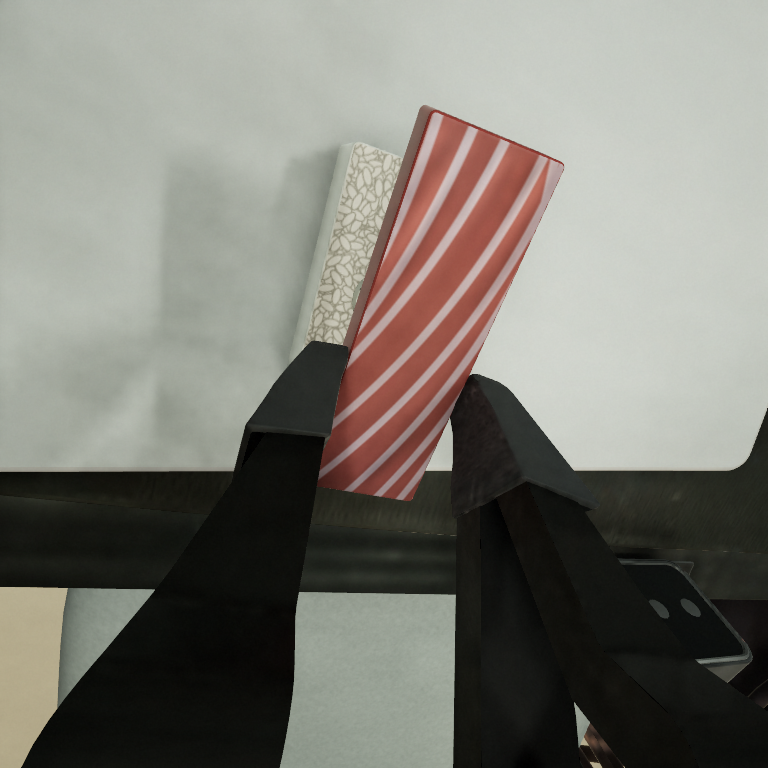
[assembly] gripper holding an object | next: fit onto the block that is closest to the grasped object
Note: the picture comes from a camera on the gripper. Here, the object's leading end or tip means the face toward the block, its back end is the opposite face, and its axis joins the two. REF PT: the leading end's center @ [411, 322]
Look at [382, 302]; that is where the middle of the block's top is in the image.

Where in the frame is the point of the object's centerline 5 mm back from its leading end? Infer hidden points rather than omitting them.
[416, 333]
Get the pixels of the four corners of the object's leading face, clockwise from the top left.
[420, 102], [548, 150], [405, 475], [305, 457]
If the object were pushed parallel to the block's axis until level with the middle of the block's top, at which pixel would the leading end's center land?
[375, 289]
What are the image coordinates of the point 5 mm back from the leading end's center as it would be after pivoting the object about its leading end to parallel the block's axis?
[418, 328]
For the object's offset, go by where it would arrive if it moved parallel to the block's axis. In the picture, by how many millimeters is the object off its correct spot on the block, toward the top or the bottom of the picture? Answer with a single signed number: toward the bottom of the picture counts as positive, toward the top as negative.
-3.6 mm
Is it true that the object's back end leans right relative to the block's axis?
no
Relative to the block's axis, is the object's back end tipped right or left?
left
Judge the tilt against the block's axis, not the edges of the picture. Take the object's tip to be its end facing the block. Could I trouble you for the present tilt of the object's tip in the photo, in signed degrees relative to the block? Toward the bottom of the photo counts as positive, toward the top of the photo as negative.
-10°
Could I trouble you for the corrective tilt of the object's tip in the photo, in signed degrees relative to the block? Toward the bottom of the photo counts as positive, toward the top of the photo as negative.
+10°
